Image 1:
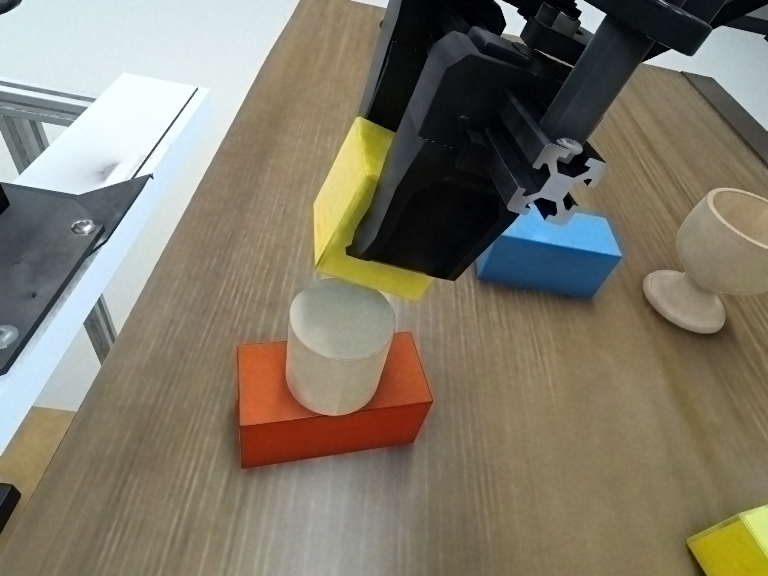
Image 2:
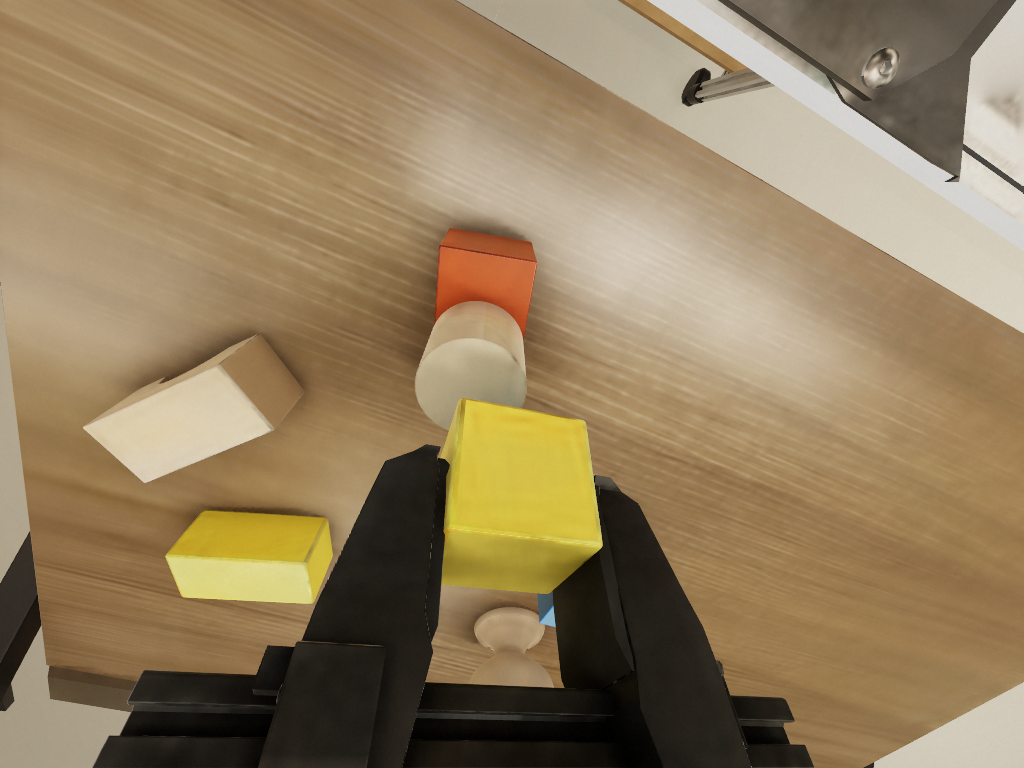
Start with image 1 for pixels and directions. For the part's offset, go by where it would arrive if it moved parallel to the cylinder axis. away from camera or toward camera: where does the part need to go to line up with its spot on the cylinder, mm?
toward camera, 11.5 mm
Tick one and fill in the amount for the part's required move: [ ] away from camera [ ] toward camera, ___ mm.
Toward camera, 11.5 mm
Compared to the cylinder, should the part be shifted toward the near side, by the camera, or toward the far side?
Toward the near side, 11.5 mm.
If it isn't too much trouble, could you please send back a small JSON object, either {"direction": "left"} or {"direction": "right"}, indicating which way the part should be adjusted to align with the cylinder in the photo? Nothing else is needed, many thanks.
{"direction": "left"}
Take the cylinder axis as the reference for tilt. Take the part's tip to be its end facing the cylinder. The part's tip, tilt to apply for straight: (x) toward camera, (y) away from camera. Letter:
y
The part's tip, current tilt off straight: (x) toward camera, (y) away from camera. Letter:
x
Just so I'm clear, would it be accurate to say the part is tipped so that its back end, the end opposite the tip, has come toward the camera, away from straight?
No
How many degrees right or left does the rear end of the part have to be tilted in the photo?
17° left.
